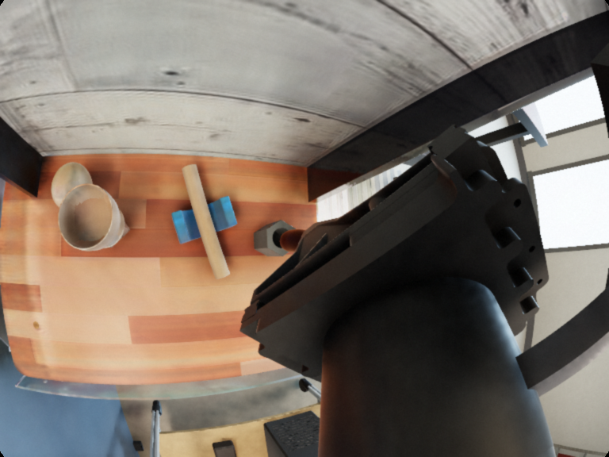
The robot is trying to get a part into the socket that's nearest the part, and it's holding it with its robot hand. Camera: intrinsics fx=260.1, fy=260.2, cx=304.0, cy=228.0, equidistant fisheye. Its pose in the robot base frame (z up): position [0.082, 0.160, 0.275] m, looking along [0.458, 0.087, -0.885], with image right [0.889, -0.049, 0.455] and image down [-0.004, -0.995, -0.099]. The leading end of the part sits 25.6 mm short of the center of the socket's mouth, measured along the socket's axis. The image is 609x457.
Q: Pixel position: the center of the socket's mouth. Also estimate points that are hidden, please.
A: (282, 237)
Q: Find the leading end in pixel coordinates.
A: (288, 241)
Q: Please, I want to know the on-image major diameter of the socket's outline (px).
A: 21 px
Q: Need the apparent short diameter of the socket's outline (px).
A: 19 px
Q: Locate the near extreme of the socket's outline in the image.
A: (272, 239)
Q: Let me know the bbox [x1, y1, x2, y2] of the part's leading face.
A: [279, 231, 297, 251]
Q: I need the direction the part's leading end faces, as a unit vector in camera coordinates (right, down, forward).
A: [-0.43, 0.06, 0.90]
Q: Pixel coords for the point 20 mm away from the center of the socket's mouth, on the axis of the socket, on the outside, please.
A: (290, 236)
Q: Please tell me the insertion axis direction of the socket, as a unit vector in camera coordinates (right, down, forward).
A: [-0.45, 0.10, 0.88]
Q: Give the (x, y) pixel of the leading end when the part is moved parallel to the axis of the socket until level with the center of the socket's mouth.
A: (278, 242)
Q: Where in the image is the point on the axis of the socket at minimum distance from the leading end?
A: (293, 236)
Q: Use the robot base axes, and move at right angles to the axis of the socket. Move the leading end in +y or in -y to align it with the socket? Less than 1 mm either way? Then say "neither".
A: +y
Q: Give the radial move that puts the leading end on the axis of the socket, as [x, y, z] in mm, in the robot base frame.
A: [4.4, 4.5, 0.0]
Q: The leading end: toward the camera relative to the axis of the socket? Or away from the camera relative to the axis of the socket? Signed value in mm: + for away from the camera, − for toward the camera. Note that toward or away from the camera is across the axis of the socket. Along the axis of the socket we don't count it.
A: -5
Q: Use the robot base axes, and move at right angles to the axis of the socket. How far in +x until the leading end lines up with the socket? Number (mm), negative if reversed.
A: 4
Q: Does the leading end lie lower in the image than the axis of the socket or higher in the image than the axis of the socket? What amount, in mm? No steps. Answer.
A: Lower, 4 mm
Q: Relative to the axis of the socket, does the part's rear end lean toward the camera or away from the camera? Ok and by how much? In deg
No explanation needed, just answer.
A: Toward, 2 degrees
